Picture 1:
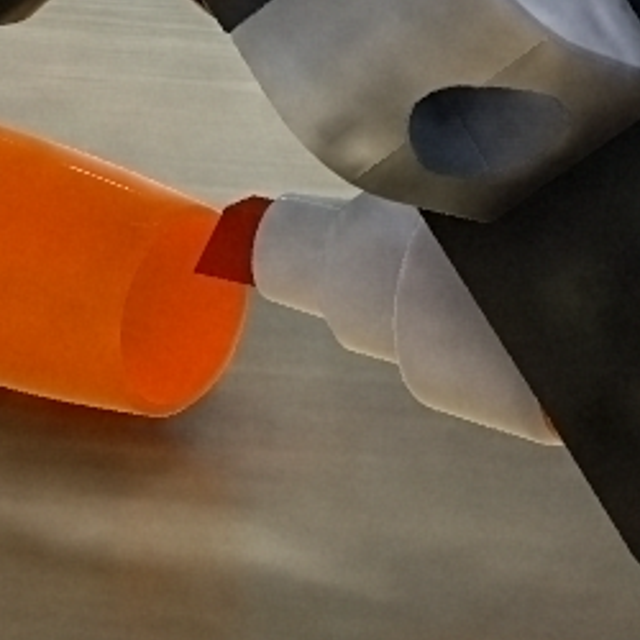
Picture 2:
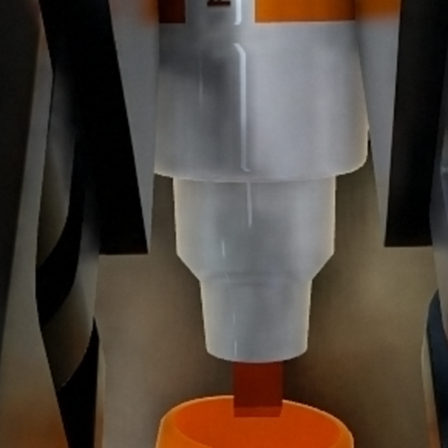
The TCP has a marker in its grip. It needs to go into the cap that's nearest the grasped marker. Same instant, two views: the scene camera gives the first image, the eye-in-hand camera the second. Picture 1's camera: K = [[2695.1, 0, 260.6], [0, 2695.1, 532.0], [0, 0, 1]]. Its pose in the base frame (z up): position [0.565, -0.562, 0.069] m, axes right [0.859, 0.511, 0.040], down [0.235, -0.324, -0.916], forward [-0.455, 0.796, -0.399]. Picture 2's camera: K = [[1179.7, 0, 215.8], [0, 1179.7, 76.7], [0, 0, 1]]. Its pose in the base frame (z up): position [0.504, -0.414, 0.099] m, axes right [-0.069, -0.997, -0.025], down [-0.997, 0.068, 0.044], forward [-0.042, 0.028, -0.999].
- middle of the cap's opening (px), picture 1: (182, 312)
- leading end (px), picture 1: (207, 244)
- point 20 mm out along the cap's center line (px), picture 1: (419, 384)
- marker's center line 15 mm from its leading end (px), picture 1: (398, 287)
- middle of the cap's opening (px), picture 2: (257, 425)
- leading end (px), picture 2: (257, 424)
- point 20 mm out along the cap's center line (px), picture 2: (276, 169)
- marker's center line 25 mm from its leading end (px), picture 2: (252, 82)
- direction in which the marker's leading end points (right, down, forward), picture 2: [0.02, 1.00, 0.06]
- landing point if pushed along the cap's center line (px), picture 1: (186, 238)

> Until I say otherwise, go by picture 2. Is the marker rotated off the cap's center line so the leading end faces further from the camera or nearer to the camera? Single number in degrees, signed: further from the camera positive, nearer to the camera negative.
+1

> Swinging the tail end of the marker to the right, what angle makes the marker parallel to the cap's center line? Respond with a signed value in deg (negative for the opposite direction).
+5

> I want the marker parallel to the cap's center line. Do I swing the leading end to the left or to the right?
left

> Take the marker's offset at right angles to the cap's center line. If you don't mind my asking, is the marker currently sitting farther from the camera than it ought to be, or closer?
closer

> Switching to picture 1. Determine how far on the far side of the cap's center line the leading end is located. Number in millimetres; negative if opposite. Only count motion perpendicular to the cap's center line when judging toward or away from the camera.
-1.9

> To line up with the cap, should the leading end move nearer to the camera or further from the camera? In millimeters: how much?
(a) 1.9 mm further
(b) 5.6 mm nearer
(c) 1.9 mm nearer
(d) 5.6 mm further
a
